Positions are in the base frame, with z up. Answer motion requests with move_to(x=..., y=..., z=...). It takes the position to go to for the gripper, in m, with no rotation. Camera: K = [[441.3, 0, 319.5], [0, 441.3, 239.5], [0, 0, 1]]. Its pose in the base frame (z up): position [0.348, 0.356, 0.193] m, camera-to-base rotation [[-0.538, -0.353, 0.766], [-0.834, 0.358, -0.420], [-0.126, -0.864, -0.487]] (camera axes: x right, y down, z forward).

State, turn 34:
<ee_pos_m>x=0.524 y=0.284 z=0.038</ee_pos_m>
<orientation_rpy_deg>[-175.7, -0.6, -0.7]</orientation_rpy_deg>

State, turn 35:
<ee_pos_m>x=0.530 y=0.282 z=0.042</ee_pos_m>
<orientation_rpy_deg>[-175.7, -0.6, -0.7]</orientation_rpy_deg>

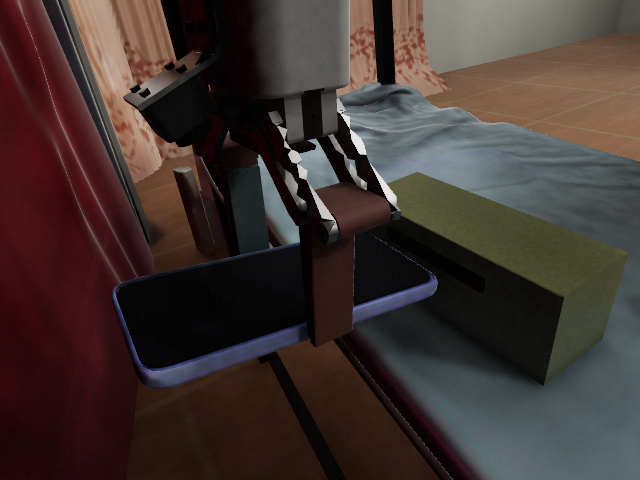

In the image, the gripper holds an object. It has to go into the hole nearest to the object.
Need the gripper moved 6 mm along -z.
move_to(x=0.530, y=0.282, z=0.036)
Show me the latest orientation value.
[-175.7, -0.6, -0.7]
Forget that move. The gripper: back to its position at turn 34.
move_to(x=0.524, y=0.284, z=0.038)
